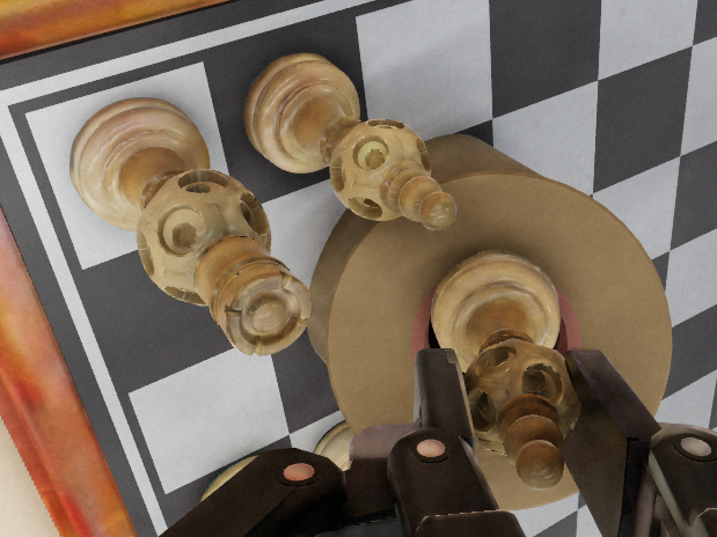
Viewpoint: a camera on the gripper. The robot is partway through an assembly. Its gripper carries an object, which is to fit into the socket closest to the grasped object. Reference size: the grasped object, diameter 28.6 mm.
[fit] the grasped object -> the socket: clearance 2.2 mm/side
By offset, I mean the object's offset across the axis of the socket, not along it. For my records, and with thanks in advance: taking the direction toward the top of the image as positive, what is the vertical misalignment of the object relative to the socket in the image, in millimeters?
+8.9 mm

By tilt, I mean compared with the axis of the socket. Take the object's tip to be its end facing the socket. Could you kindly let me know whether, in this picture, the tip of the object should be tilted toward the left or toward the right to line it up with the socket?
The tip should be tilted toward the right.

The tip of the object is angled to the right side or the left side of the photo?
It is angled to the left side.

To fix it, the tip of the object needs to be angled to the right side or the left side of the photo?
It needs to be angled to the right side.

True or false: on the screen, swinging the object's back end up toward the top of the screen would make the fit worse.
False
